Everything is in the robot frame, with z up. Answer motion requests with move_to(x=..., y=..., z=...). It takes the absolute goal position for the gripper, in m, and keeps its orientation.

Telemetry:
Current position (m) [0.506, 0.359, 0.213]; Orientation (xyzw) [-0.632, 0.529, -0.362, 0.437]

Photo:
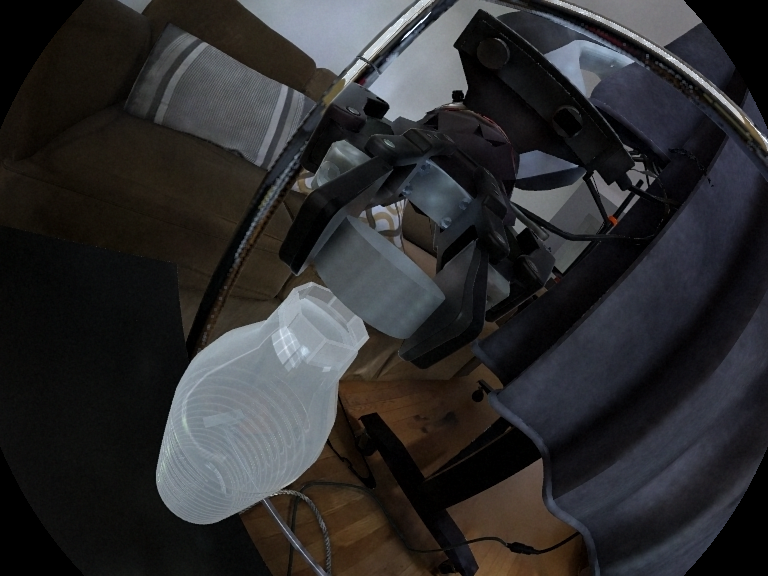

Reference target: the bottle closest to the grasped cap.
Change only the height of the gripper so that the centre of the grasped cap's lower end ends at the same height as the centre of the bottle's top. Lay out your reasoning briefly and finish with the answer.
Now at [0.506, 0.359, 0.213]
Move by [0.000, 0.000, -0.012]
x: 0.506 + 0.000 = 0.506
y: 0.359 + 0.000 = 0.359
z: 0.213 - 0.012 = 0.201
Answer: move_to(x=0.506, y=0.359, z=0.201)

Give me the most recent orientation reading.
[-0.632, 0.529, -0.362, 0.437]
